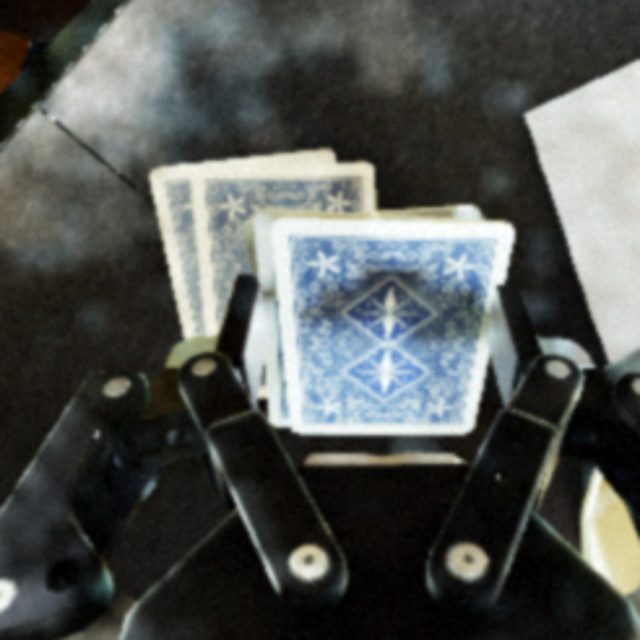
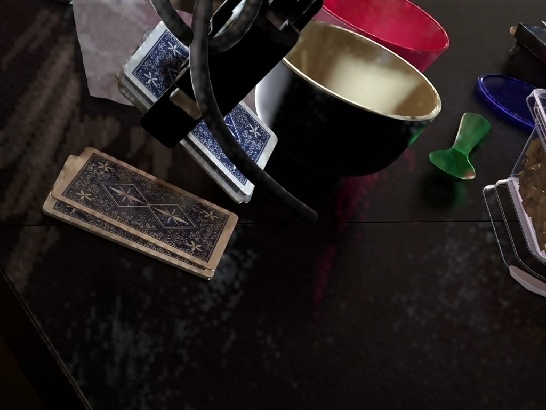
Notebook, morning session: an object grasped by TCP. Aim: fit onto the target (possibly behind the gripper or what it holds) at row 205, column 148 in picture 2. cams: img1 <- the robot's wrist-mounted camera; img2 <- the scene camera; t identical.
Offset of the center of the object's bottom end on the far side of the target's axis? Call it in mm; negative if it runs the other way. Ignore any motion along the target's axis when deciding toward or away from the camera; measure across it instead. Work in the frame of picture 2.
23.8

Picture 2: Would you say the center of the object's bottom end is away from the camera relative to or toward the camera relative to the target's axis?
away

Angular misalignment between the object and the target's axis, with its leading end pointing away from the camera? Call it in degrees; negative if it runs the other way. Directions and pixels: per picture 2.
10

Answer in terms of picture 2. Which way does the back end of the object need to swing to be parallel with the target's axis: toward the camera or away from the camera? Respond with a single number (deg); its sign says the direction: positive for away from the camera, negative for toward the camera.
10

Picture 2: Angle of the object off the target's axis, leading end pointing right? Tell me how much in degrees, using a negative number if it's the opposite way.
-22

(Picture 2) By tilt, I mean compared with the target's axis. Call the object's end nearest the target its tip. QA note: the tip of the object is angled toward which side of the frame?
Left

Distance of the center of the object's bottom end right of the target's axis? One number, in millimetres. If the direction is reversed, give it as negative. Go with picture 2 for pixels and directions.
4.0

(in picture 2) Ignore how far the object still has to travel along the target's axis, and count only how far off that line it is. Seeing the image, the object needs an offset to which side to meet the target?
The left

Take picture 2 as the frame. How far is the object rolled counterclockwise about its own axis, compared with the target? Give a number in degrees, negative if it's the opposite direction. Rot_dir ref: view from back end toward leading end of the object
1
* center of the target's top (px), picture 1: [290, 286]
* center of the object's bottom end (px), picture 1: [373, 332]
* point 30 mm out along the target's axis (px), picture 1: [292, 312]
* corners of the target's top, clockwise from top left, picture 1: [188, 164], [375, 161], [376, 389], [211, 401]
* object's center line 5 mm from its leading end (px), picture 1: [373, 343]
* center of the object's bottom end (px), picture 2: [195, 114]
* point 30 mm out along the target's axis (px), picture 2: [169, 157]
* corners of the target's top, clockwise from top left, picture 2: [87, 144], [240, 215], [215, 271], [48, 194]
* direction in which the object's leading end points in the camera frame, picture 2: [-0.68, 0.51, 0.52]
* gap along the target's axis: 46.2 mm
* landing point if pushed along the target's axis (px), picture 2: [164, 188]
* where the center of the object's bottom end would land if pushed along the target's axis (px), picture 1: [355, 289]

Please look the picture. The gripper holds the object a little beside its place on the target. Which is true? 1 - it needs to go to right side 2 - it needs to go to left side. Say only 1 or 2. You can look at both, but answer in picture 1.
2

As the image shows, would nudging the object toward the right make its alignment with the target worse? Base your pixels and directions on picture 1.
Yes

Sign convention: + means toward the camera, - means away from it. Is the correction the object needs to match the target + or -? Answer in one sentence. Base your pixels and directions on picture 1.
The correction is +.
